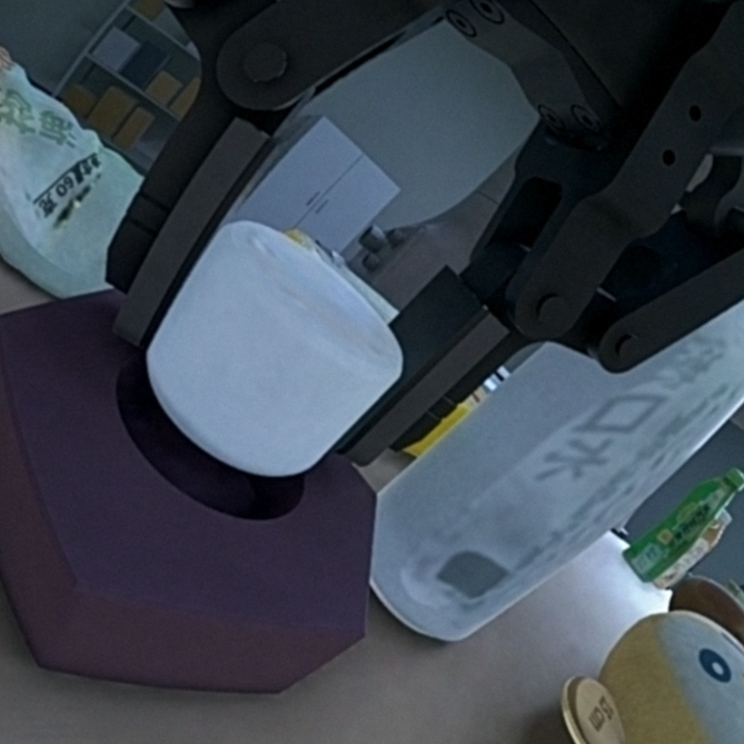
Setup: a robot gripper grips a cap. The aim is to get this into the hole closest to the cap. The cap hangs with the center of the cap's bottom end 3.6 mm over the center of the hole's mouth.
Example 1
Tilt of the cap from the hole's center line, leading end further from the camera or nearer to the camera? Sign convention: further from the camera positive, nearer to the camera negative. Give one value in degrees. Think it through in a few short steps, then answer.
Leading end at [236, 394]
20 mm back along its center line: [302, 311]
If it were straight, that would be at [306, 310]
The difference has a component of 2.4 px nearer to the camera
At about 1.42 px/mm, that's 2.4 / 1.42 = 1.7 mm
Its rear end leans asin(1.7 / 20) = 5° that way, so its leading end points further from the camera
So: 5
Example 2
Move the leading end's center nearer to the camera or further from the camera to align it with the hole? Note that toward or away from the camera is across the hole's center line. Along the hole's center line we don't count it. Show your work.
Leading end at [236, 394], hole at [216, 426]
Gap along the axis ≈ 3.6 mm
Pushed straight in, it lands at [226, 408]
Its miss has a component of 19.4 px further from the camera
Scale that way ≈ 2.83 px/mm
Offset = 19.4 / 2.83 = 6.9 mm
So: Nearer
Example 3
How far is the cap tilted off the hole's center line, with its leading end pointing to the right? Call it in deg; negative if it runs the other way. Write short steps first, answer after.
Leading end at [236, 394]
20 mm back along its center line: [302, 311]
If it were straight, that would be at [306, 310]
The difference has a component of 2.2 px to the left
At about 5.98 px/mm, that's 2.2 / 5.98 = 0.4 mm
Its rear end leans asin(0.4 / 20) = 1° that way, so its leading end points to the right
So: 1
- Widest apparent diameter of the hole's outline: 224 px
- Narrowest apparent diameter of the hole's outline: 122 px
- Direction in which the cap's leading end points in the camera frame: [-0.69, 0.65, 0.31]
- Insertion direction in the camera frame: [-0.70, 0.68, 0.23]
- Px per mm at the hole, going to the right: 5.8
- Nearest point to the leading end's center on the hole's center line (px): [228, 411]
